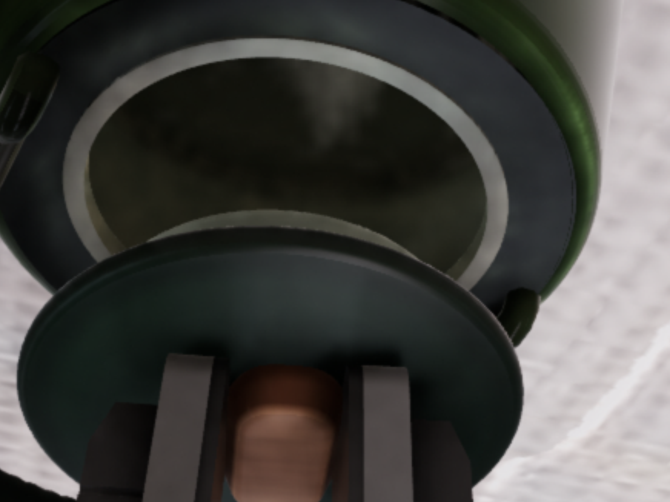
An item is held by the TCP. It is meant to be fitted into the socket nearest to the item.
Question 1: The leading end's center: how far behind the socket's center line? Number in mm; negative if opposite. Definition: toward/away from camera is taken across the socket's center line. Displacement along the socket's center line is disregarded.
7

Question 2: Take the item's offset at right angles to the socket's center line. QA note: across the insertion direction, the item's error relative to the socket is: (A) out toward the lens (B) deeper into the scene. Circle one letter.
B
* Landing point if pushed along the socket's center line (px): [288, 248]
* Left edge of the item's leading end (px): [94, 321]
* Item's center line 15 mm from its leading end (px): [272, 430]
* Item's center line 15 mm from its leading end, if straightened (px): [268, 433]
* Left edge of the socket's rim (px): [82, 193]

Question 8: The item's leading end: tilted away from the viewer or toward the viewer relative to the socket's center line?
Away
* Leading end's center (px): [278, 335]
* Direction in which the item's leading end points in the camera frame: [-0.02, -0.73, 0.68]
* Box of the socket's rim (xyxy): [81, 58, 488, 337]
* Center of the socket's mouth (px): [286, 216]
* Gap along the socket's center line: 15 mm
